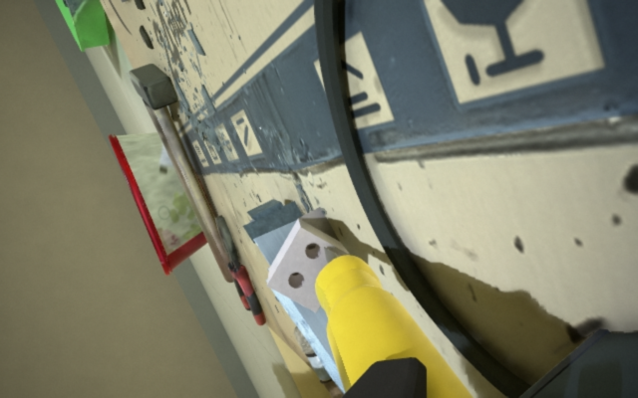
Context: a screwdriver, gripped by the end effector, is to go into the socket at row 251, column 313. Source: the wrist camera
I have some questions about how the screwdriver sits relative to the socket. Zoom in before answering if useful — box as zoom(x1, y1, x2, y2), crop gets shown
zoom(280, 200, 380, 300)
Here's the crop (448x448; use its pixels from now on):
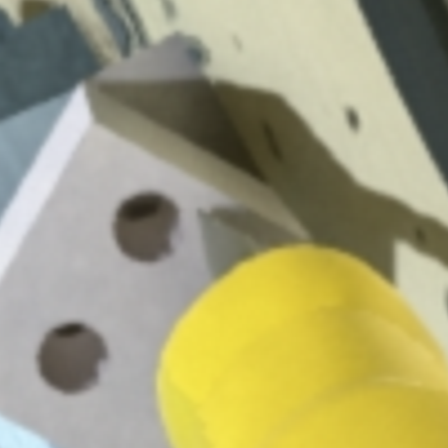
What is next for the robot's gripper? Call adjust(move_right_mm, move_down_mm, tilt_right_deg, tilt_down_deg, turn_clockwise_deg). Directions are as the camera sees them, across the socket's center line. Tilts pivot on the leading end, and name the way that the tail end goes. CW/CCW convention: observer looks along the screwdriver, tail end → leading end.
adjust(-7.7, 0.3, -4, -7, 0)
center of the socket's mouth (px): (149, 228)
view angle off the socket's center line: 10.7 degrees
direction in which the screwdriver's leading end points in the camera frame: [-0.14, -0.19, 0.97]
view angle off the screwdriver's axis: 19.7 degrees
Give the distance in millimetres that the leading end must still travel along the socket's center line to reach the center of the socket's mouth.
Can't tell exactly when looking along the axis: roughly 0 to 8 mm. A look from the side would settle it.
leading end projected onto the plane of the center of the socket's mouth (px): (214, 224)
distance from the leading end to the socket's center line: 8 mm
